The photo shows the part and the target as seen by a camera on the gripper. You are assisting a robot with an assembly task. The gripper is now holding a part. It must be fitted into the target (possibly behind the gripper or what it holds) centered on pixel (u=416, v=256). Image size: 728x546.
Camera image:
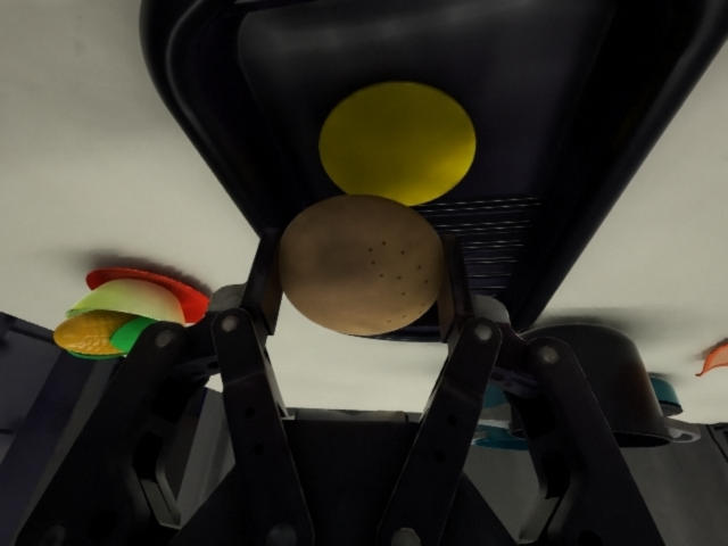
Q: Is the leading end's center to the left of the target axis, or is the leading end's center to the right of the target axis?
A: Left
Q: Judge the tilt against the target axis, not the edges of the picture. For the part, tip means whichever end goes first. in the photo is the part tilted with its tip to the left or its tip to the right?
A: left
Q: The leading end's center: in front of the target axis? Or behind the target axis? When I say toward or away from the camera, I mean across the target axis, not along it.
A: In front
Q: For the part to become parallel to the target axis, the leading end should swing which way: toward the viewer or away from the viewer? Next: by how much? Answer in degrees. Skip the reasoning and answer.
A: 15° toward
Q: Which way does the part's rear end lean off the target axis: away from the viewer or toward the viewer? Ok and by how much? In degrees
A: 15° toward
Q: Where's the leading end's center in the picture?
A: (361, 261)
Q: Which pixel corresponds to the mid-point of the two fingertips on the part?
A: (362, 234)
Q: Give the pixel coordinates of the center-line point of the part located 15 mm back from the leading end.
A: (359, 287)
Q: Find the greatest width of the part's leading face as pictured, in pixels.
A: 161
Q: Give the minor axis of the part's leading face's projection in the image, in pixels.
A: 119
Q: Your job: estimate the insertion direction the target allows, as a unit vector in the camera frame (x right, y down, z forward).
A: [0.08, -0.86, 0.51]
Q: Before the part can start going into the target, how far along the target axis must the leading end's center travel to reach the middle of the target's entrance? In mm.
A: 16.3 mm
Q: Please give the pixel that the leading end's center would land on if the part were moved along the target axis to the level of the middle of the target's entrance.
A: (364, 230)
